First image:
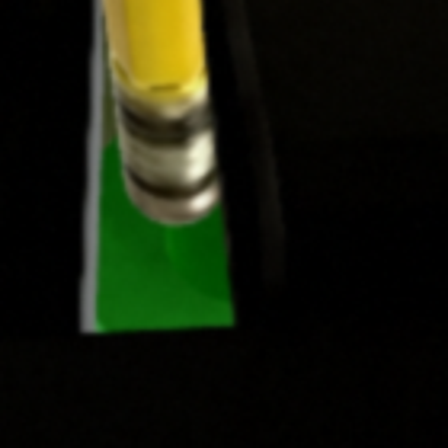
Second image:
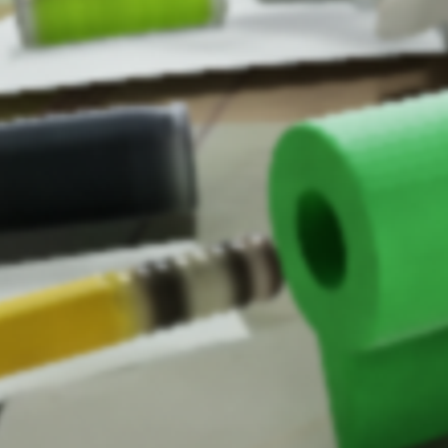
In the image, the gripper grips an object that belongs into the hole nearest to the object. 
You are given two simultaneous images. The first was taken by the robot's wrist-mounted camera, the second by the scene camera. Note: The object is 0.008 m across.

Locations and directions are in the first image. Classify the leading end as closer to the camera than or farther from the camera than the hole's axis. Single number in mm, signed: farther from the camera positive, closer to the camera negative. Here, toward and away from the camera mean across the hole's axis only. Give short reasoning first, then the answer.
The first image: leading end at (176, 183), hole at (244, 231)
The second image: leading end at (269, 265), hole at (320, 239)
Let g be the gap along the axis, d the offset away from the first image's camera, and s the offset to the right in the first image
s ≈ -4.9 mm
In the first image it looks 3.9 mm out along the axis: 0.49 g + 0.87 d + 0.02 s = 3.9
In the second image it looks 6.3 mm out along the axis: 0.91 g + 0.15 d + 0.4 s = 6.3
Solving: g = 9.2 mm, d = -0.6 mm
Answer: -0.6
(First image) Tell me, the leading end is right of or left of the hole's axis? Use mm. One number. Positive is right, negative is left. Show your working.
Leading end at (176, 183), hole at (244, 231)
Gap along the axis ≈ 9.1 mm
Pushed straight in, it lands at (182, 242)
Its miss has a component of 62.0 px left
Scale that way ≈ 12.65 px/mm
Offset = 62.0 / 12.65 = 4.9 mm
Answer: -4.9
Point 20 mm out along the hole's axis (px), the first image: (234, 97)
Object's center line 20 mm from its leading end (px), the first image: (162, 37)
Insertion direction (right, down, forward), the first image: [0.06, 0.63, 0.77]
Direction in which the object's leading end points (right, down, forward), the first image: [0.06, 0.65, 0.76]
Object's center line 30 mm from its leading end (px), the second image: (13, 336)
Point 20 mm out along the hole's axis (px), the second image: (163, 280)
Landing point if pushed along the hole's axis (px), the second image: (340, 246)
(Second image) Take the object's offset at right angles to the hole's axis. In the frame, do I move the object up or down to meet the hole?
up
